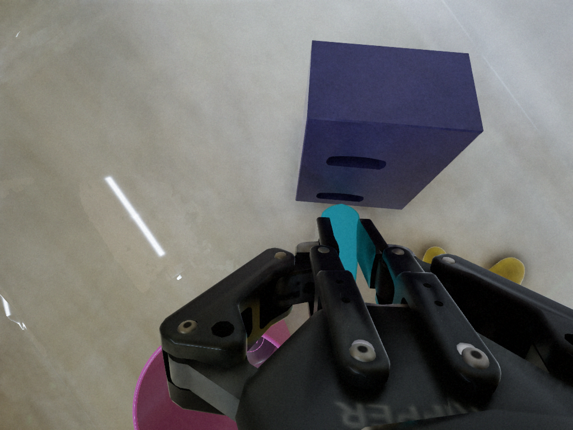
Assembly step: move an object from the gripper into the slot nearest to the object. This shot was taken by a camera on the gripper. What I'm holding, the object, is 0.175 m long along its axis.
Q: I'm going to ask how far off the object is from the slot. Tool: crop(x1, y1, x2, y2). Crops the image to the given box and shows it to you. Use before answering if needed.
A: crop(290, 170, 390, 270)
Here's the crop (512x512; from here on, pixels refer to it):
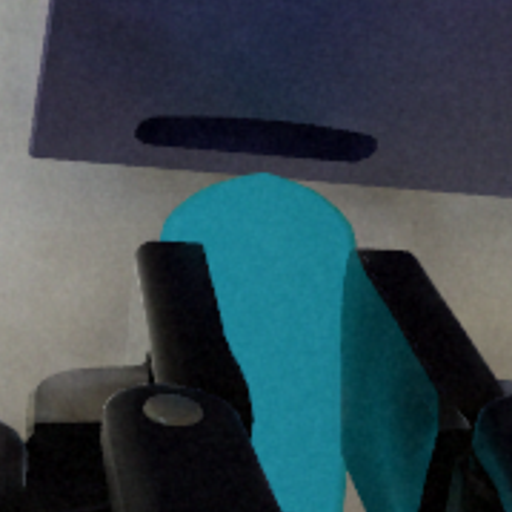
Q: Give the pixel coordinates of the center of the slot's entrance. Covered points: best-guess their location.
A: (257, 137)
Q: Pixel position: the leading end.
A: (259, 176)
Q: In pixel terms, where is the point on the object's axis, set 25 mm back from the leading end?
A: (257, 399)
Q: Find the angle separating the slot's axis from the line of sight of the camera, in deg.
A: 65°
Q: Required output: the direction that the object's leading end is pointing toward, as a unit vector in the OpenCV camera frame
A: [0.04, -0.99, 0.15]
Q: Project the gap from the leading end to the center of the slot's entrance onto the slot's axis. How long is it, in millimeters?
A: 3 mm
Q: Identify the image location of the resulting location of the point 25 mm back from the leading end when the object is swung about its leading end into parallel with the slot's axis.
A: (256, 390)
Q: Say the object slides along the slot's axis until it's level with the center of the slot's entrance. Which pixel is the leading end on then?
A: (259, 151)
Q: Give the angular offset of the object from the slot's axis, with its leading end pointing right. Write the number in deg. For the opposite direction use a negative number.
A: 0
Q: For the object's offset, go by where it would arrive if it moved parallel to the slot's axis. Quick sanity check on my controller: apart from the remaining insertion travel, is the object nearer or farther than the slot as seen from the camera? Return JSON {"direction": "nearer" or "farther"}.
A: {"direction": "farther"}
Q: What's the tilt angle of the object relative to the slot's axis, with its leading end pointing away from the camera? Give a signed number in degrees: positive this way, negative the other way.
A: -13
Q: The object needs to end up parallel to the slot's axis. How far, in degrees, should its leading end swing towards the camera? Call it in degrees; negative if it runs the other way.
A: -13
